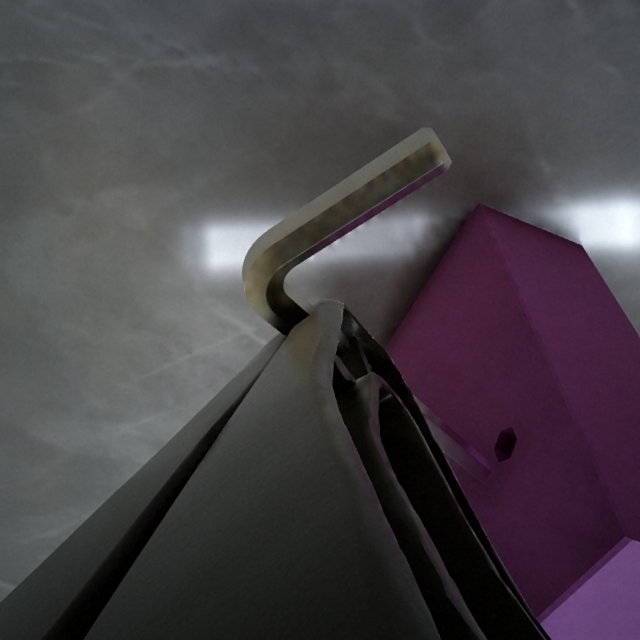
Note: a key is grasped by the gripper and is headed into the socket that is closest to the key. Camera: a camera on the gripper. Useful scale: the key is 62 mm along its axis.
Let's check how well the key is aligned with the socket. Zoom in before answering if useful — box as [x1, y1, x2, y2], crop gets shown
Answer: [330, 370, 540, 580]
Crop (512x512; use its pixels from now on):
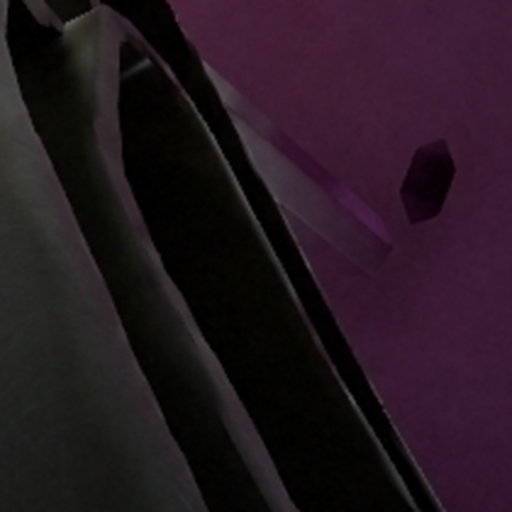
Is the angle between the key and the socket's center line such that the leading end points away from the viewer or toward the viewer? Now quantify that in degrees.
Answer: 32 degrees away
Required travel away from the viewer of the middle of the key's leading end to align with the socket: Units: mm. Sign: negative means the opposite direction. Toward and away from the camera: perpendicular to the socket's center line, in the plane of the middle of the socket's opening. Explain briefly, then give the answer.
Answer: Leading end at x=363, y=249, socket at x=427, y=181
Gap along the axis ≈ 3.8 mm
Pushed straight in, it lands at x=413, y=263
Its miss has a component of 7.2 px toward the viewer
Scale that way ≈ 8.59 px/mm
Offset = 7.2 / 8.59 = 0.8 mm
Answer: 0.8
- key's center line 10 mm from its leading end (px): x=299, y=193
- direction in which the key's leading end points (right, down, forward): [0.53, 0.48, 0.70]
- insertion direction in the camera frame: [0.91, 0.30, 0.28]
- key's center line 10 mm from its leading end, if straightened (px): x=227, y=210
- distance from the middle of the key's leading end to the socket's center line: 5.4 mm
